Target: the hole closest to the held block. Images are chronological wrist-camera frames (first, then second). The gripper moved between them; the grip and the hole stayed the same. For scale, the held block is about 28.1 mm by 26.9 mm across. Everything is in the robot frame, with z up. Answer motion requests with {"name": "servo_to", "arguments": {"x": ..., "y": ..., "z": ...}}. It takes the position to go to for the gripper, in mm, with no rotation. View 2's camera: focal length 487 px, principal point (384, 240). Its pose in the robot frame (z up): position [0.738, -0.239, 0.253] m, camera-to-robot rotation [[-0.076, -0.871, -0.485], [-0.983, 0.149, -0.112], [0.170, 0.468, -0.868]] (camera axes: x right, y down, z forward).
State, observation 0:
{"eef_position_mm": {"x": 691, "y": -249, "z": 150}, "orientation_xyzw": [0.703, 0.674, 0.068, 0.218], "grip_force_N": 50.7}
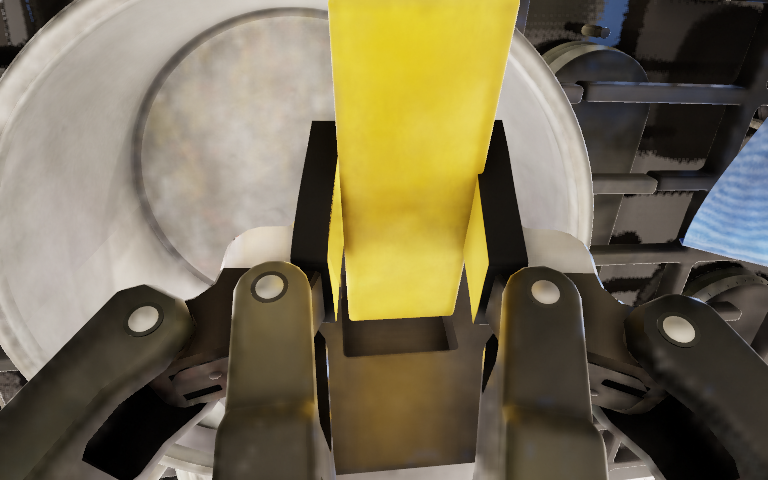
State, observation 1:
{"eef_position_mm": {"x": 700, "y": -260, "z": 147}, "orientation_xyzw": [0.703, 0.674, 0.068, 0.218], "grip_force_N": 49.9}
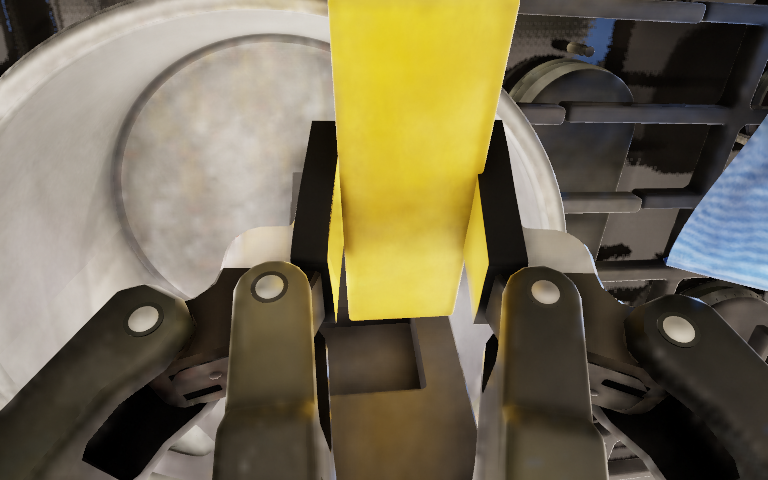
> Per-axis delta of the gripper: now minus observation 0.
{"x": 9, "y": -11, "z": -3}
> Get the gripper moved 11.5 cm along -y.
{"name": "servo_to", "arguments": {"x": 700, "y": -375, "z": 147}}
